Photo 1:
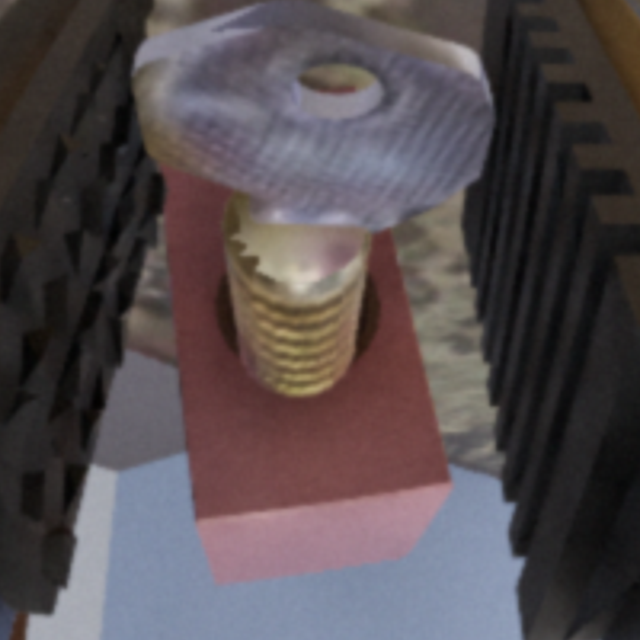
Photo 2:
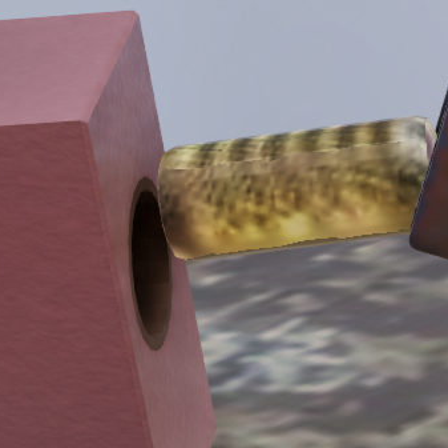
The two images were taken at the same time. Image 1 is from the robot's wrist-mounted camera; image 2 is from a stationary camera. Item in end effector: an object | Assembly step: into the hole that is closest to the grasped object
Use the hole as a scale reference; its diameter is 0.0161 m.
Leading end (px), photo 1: (296, 346)
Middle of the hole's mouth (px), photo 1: (298, 304)
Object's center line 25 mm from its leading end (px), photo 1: (296, 240)
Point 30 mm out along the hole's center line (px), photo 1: (307, 148)
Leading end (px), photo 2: (168, 205)
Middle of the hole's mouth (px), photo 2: (151, 263)
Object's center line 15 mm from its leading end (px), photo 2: (305, 188)
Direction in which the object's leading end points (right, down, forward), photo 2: [-0.98, 0.13, 0.12]
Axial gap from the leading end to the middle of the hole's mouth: 0.0027 m
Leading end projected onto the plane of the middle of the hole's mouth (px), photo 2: (143, 207)
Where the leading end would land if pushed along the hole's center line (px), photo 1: (295, 356)
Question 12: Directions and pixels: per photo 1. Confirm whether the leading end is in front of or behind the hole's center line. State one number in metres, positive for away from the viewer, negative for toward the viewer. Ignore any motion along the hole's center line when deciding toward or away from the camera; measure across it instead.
-0.0064
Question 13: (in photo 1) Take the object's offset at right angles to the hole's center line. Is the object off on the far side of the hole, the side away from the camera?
No
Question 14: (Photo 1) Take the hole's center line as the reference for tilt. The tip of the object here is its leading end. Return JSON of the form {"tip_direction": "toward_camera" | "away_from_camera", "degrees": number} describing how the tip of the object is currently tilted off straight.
{"tip_direction": "away_from_camera", "degrees": 3}
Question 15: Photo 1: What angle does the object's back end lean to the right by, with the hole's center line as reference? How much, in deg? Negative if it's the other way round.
-1
